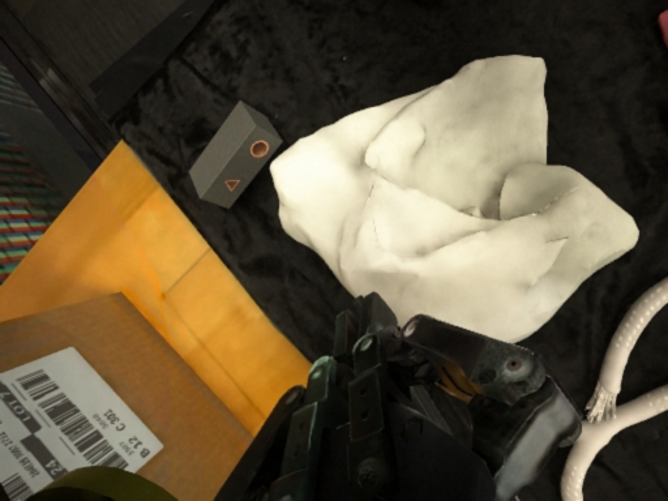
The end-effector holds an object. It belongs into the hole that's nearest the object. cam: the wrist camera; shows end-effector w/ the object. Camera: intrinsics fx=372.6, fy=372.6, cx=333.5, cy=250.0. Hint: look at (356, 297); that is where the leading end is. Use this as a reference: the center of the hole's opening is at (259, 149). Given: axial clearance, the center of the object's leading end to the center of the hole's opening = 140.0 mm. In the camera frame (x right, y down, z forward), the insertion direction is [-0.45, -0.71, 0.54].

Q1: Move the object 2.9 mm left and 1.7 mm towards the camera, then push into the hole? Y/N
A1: No. Tilt the object's tail end 23 deg towards the camera, pivoting on its leading end. Then make that move, and slide it straight in.
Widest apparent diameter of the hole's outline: 15 px
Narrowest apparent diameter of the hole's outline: 13 px
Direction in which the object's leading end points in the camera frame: [-0.52, -0.84, 0.16]
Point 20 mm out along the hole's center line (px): (269, 165)
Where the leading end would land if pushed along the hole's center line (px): (263, 148)
